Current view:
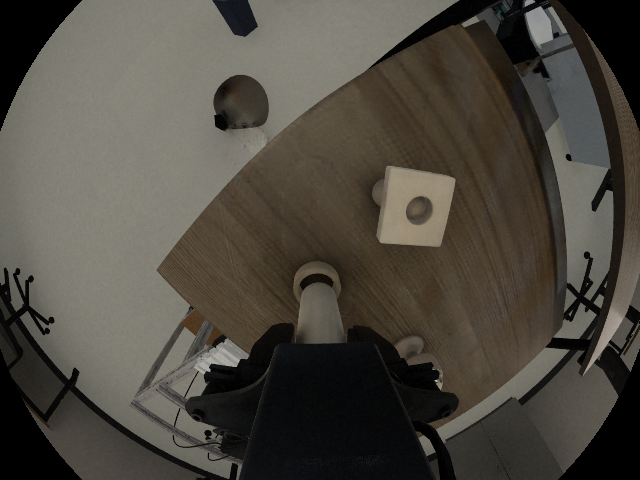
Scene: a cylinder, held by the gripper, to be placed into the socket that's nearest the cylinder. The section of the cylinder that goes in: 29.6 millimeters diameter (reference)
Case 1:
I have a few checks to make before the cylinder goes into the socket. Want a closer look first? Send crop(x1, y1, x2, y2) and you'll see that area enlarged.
crop(250, 250, 380, 380)
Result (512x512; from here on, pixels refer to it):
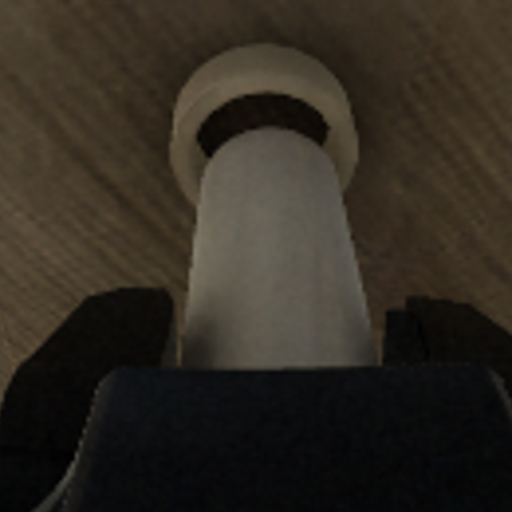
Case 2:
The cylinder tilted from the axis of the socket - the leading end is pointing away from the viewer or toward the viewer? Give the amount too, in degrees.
9 deg away
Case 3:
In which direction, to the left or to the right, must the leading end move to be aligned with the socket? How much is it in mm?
0.5 mm left
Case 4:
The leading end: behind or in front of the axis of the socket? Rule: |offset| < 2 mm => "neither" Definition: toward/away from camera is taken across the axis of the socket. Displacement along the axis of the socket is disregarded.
Behind
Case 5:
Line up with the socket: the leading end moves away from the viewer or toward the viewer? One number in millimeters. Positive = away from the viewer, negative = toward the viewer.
-3.4
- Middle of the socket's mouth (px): (264, 158)
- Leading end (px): (269, 191)
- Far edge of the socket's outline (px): (269, 218)
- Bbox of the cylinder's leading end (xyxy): [201, 127, 338, 251]
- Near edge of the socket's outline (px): (259, 93)
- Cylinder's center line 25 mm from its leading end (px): (274, 244)
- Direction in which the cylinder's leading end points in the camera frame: [-0.05, -0.17, 0.98]
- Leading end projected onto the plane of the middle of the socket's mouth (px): (268, 171)
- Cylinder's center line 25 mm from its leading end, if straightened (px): (275, 262)
